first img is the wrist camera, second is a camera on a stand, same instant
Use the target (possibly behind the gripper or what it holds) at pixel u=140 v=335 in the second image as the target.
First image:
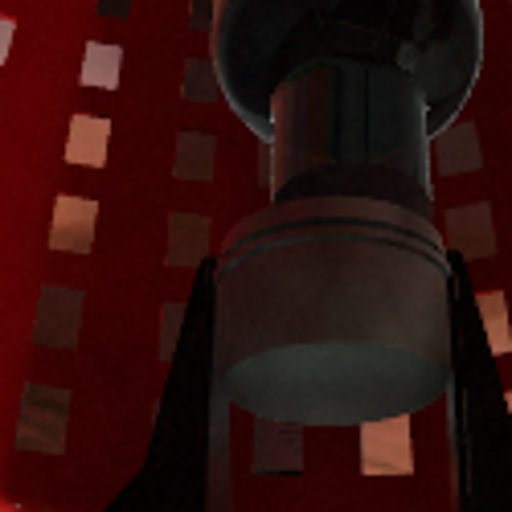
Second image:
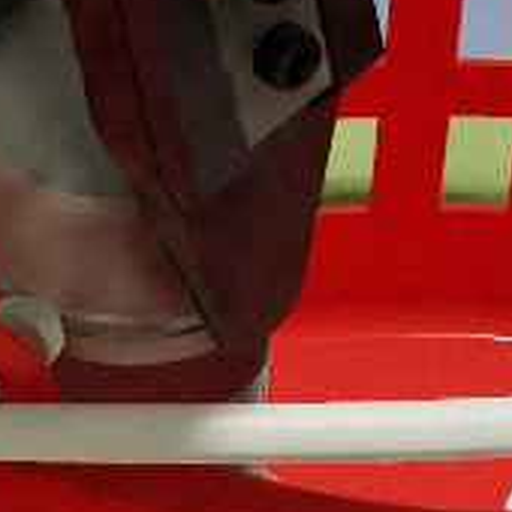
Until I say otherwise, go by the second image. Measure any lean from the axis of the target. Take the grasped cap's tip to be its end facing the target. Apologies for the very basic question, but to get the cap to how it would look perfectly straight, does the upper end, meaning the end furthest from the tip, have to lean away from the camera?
Yes
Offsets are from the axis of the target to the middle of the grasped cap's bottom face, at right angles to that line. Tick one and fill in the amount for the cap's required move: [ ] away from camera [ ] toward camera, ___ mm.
Toward camera, 3 mm
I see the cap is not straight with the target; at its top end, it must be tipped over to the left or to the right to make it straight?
It must be tipped to the right.
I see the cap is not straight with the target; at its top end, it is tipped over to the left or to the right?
It is tipped to the left.
